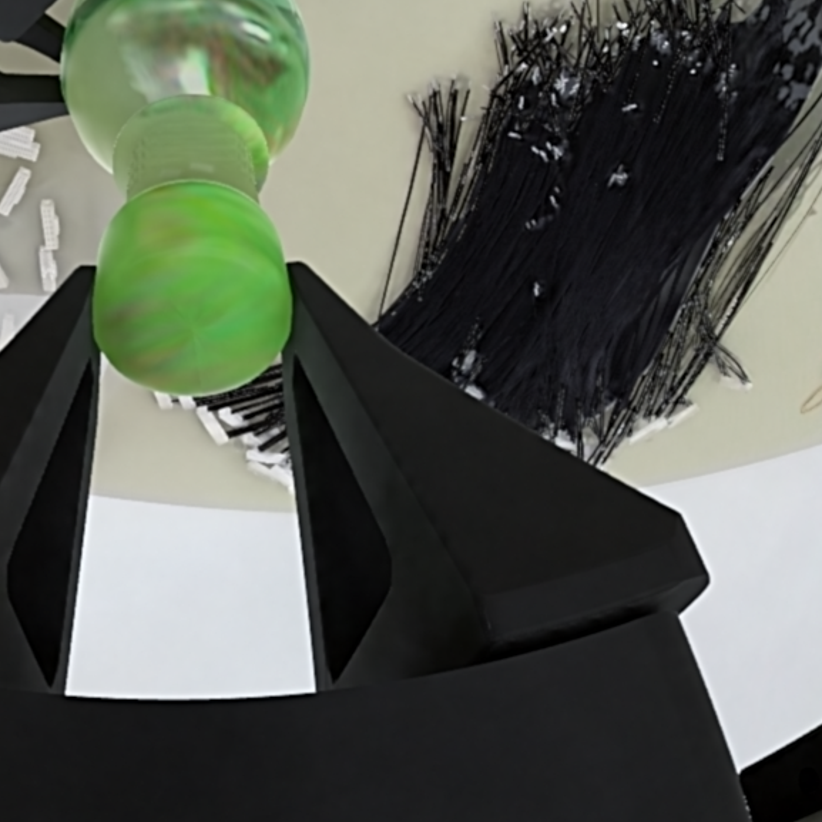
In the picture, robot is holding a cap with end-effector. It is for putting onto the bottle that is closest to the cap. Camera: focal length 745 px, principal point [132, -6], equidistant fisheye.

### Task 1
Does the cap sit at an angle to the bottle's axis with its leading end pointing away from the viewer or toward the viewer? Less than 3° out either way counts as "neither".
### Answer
Away
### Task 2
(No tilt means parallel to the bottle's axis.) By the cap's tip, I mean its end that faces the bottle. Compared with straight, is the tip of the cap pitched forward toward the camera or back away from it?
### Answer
The tip is pitched back away from the camera.
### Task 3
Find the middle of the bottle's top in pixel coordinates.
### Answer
[193, 218]
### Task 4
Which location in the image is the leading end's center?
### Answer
[190, 257]
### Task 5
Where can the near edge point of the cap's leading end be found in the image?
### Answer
[188, 177]
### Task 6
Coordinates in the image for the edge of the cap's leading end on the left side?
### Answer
[99, 259]
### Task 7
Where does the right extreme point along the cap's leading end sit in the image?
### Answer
[280, 253]
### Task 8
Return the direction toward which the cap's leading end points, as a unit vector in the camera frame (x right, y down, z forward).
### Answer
[0.05, -0.22, 0.98]
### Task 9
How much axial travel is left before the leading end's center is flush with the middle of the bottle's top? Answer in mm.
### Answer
11.2 mm
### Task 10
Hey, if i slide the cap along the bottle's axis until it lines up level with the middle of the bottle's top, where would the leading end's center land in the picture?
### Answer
[189, 217]
